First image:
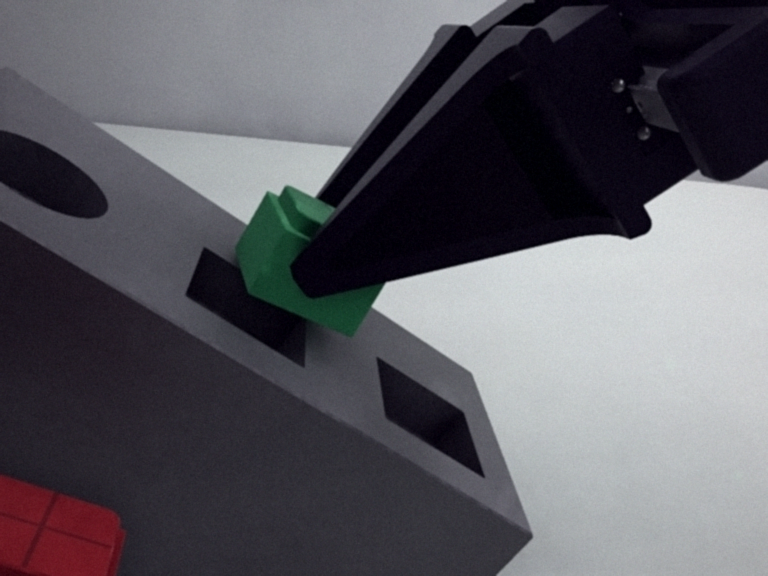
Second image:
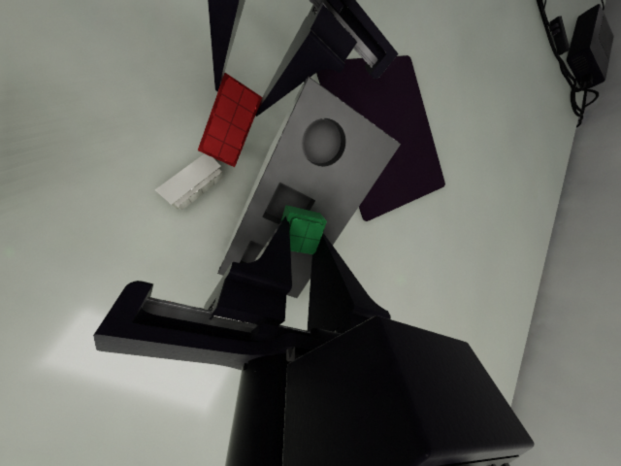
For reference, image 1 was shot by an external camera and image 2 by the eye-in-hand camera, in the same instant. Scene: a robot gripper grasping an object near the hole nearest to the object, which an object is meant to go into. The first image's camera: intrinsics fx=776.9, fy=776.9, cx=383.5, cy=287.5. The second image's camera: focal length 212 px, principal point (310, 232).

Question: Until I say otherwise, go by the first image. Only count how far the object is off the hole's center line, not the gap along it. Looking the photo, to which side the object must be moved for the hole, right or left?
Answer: Left
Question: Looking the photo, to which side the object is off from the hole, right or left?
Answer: Right
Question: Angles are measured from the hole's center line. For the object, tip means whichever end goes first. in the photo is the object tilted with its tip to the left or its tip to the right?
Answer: right
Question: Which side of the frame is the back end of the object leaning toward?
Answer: Left
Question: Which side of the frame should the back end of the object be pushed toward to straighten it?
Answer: Right
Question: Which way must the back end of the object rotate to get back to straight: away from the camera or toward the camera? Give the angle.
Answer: Toward the camera, 3°
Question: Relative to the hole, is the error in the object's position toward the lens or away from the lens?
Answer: Away from the lens
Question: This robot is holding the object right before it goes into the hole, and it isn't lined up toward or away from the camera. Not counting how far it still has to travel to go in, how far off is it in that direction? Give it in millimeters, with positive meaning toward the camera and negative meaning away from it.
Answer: -15 mm
